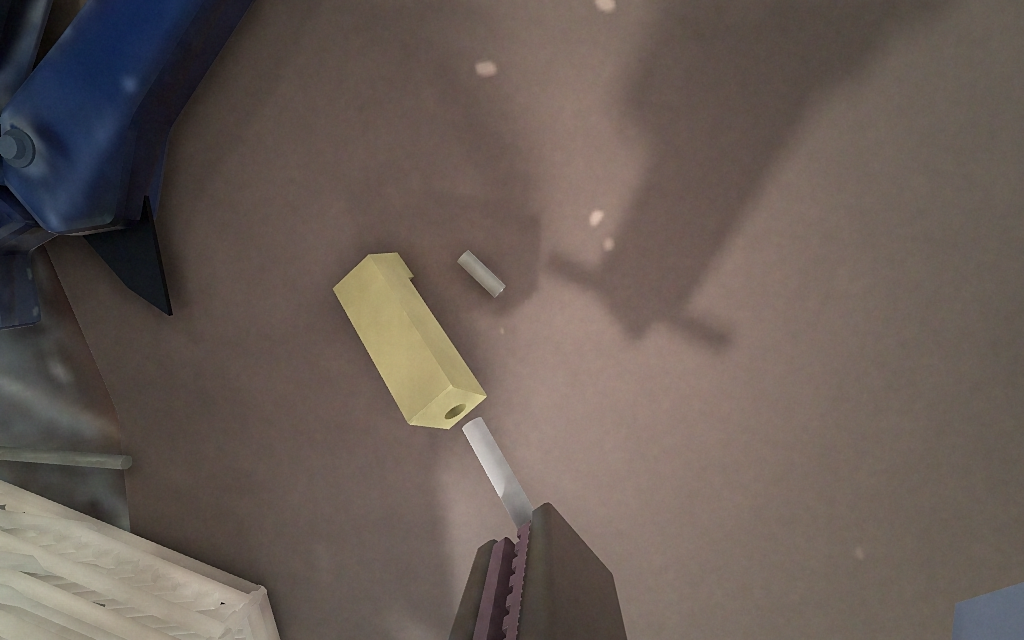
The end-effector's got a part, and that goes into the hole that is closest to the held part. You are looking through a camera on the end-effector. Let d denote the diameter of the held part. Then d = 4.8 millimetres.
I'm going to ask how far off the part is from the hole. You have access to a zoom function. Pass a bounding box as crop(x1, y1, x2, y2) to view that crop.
crop(420, 310, 630, 520)
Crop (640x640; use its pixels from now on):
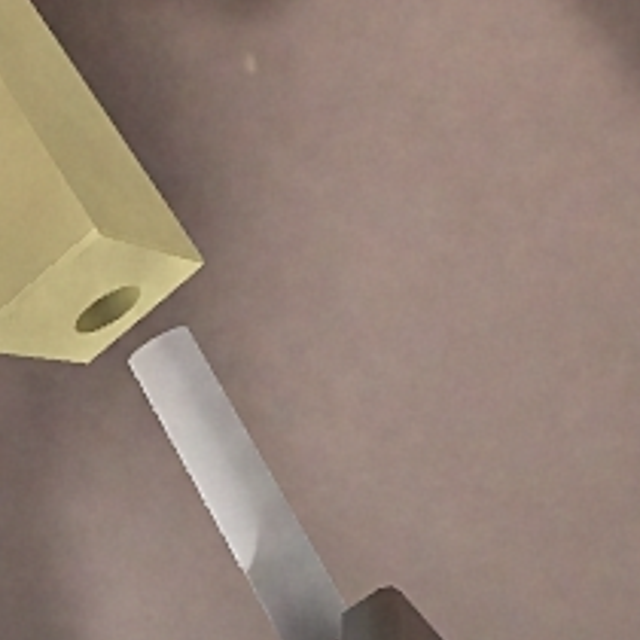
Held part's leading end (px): [158, 345]
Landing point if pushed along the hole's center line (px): [115, 277]
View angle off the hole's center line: 69 deg
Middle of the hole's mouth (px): [108, 309]
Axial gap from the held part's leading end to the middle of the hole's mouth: 6.1 mm
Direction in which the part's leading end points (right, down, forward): [-0.51, -0.78, 0.36]
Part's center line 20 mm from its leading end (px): [302, 603]

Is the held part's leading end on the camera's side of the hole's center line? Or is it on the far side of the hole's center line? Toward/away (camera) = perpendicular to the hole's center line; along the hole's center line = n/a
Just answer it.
Camera's side

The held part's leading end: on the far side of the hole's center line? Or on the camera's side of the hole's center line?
Camera's side

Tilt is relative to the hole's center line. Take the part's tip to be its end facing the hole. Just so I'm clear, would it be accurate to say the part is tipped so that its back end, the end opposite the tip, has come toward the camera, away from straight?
No

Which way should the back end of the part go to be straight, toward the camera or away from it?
Toward the camera, by 6°.
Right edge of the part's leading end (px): [187, 327]
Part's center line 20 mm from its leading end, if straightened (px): [313, 592]
